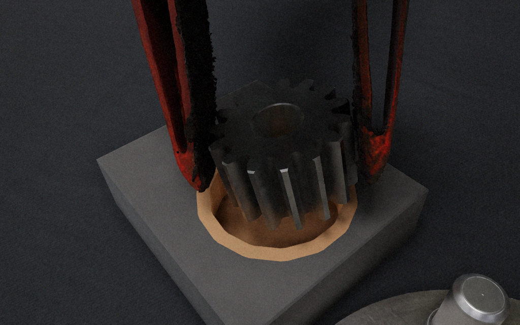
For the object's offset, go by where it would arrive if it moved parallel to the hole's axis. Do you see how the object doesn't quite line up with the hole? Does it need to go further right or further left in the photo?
It needs to go further left.

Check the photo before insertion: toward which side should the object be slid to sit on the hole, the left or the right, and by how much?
The left, 5.4 mm

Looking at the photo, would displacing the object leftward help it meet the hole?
Yes

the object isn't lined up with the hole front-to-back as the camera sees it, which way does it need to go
back, away from the camera

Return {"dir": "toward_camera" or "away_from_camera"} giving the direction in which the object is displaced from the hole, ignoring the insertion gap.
{"dir": "toward_camera"}

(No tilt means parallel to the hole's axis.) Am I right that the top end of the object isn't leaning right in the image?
Yes

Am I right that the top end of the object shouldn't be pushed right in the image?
No
